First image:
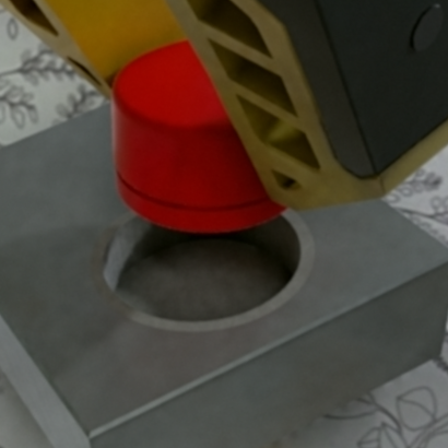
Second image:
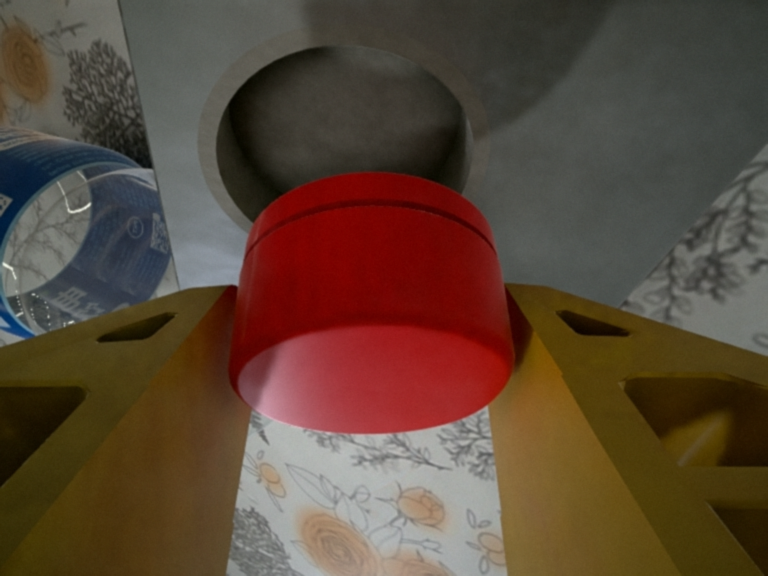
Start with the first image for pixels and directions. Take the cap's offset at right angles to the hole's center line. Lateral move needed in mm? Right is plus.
-2.3 mm
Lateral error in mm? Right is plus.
2.3 mm
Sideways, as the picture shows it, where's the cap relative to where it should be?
Too far right
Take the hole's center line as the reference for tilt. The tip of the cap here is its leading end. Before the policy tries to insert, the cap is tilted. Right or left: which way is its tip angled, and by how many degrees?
Left, 4 degrees
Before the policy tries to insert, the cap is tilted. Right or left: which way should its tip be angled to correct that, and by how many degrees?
Right, 4 degrees
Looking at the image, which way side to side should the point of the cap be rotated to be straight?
Right
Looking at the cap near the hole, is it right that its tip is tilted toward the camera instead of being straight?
Yes
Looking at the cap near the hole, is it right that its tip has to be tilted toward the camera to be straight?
No
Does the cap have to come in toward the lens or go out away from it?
in
